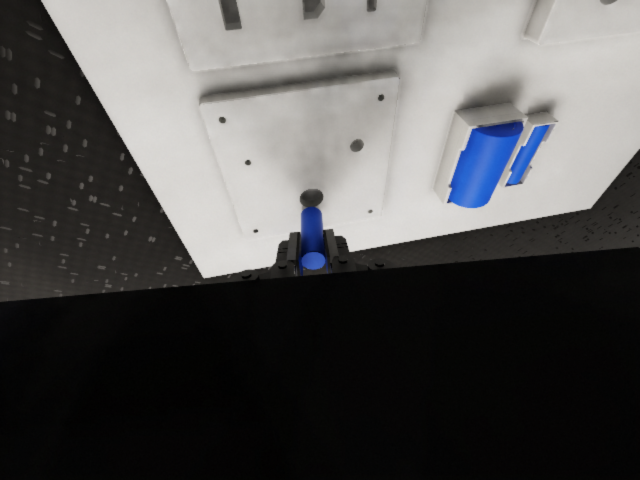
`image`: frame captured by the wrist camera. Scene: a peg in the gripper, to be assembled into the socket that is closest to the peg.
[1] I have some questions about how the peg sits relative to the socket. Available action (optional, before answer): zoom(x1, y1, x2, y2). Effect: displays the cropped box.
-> zoom(240, 170, 360, 290)
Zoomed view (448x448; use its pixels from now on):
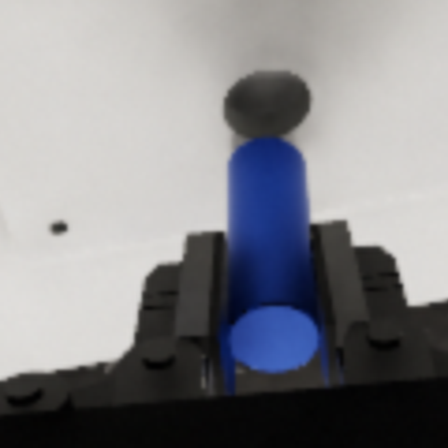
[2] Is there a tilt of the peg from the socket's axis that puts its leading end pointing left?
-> No
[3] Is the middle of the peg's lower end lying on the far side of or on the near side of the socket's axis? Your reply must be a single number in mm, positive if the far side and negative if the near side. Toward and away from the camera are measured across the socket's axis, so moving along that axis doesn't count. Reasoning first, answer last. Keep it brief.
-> Leading end at [266, 169], socket at [267, 105]
Gap along the axis ≈ 5.7 mm
Pushed straight in, it lands at [261, 149]
Its miss has a component of 41.2 px to the far side
Scale that way ≈ 3.75 px/mm
Offset = 41.2 / 3.75 = 11.0 mm
Answer: 11.0
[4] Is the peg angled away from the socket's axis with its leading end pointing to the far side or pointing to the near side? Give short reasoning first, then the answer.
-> If it were straight, the peg would be seen about 45° from end-on
It's seen about 35° from end-on
Its back end leans 45 - 35 = 10° to the near side, so its leading end points to the far side
Answer: Far side
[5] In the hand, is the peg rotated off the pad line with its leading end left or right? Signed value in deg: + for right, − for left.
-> 1
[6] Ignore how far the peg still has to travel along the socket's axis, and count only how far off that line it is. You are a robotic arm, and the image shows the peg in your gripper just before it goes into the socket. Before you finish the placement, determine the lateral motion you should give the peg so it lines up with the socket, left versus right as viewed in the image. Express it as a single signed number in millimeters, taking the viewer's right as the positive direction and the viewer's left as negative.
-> +3.2 mm
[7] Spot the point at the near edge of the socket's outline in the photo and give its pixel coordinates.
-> [259, 72]
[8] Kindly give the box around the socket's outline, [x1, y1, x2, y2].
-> [223, 70, 311, 139]
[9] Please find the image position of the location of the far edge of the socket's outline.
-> [275, 137]
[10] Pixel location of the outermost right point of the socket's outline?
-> [311, 94]
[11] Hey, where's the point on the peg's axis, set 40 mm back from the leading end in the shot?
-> [272, 303]
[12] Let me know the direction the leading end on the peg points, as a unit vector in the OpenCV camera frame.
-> [-0.05, -0.63, 0.77]
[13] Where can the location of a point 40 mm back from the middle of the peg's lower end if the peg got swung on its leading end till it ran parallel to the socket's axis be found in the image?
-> [305, 326]
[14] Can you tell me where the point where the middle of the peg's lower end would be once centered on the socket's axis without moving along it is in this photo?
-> [272, 125]
